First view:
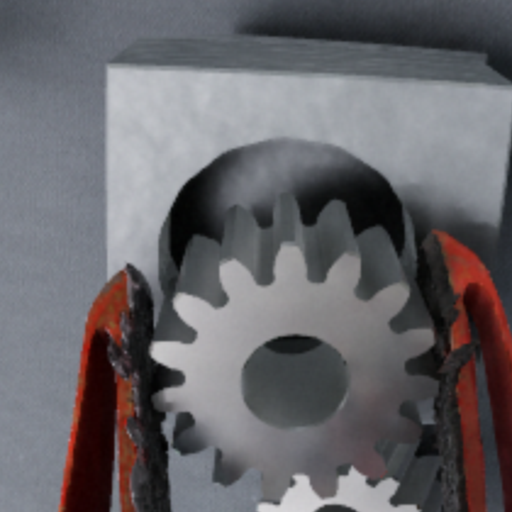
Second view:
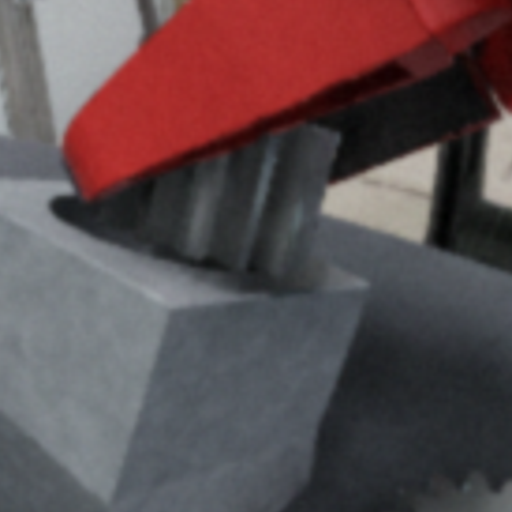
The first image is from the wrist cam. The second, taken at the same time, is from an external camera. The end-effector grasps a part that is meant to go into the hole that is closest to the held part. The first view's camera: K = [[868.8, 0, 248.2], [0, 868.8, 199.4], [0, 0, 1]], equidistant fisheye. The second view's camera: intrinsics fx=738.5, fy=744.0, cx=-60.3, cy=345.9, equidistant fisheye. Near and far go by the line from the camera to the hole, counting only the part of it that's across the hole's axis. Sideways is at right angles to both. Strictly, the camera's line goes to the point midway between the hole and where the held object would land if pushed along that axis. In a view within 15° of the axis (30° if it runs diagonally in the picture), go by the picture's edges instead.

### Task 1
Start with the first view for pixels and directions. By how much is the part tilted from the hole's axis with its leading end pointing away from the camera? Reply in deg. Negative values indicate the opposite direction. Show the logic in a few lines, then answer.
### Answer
If it were straight, the part would be seen about 25° from end-on
It's seen about 24° from end-on
Its back end leans 25 - 24 = 1° nearer to the camera, so its leading end points further from the camera
Answer: 1

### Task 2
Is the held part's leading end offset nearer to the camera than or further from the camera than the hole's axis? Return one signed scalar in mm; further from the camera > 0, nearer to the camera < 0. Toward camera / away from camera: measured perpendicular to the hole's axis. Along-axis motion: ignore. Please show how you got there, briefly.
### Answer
The first view: leading end at [291, 313], hole at [287, 265]
The second view: leading end at [195, 234], hole at [158, 228]
Let g be the gap along the axis, d the offset away from the first view's camera, and s the offset to the right in the first view
s ≈ 0.5 mm
In the first view it looks 8.1 mm out along the axis: 0.38 g + 0.93 d = 8.1
In the second view it looks 0.8 mm out along the axis: 0.98 g - 0.12 d + 0.18 s = 0.8
Solving: g = 1.7 mm, d = 8.0 mm
Answer: 8.0

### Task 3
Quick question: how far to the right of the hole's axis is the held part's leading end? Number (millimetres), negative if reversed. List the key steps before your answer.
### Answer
Leading end at [291, 313], hole at [287, 265]
Gap along the axis ≈ 1.7 mm
Pushed straight in, it lands at [291, 309]
Its miss has a component of 3.1 px to the right
Scale that way ≈ 5.95 px/mm
Offset = 3.1 / 5.95 = 0.5 mm
Answer: 0.5
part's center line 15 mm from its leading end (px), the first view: [293, 353]
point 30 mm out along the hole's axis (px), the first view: [288, 348]
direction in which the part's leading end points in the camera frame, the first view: [0.02, -0.28, 0.96]
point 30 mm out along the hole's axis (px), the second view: [194, 73]
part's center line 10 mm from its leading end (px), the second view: [208, 182]
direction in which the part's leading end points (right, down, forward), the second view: [-0.15, 0.90, 0.40]
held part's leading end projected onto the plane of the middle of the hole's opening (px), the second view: [193, 243]

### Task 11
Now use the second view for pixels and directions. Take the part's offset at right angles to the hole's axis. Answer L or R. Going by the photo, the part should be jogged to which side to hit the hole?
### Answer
L

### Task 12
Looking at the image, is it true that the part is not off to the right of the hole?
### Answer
No
